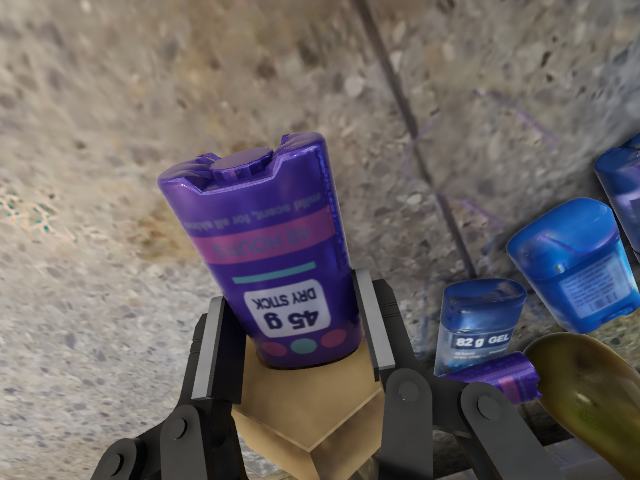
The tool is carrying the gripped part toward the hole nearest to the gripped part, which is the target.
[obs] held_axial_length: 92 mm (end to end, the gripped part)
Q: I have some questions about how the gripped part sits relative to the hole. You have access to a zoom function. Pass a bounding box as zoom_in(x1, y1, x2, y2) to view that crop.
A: zoom_in(130, 40, 480, 390)
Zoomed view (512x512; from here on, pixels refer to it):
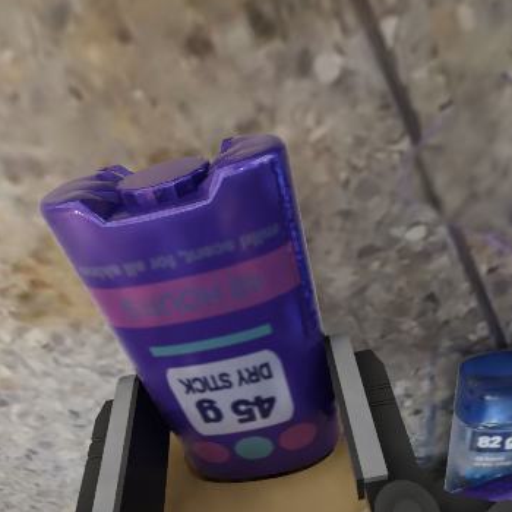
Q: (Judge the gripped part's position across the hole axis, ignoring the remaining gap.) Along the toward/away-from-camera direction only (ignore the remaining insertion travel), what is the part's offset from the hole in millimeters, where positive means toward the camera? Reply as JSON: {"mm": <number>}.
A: {"mm": 1.6}
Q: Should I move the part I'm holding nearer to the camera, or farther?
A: I should move it farther.
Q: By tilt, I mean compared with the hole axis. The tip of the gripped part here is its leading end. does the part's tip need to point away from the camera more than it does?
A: no
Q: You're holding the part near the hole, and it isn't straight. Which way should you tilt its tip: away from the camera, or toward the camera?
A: toward
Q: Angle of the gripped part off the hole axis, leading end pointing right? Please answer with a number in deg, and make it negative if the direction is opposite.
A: +3.8
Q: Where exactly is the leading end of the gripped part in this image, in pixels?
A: (264, 435)
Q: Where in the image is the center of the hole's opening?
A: (260, 441)
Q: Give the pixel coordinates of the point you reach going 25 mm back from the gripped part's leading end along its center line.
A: (245, 386)
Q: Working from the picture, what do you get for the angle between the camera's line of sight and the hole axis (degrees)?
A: 40.5
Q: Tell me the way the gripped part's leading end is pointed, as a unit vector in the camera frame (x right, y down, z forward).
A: [0.21, 0.80, 0.56]
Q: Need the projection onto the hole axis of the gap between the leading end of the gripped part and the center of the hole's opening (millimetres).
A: 4.0
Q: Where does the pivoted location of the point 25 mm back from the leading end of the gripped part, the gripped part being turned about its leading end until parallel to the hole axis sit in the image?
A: (249, 380)
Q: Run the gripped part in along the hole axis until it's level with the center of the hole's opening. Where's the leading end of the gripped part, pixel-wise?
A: (266, 443)
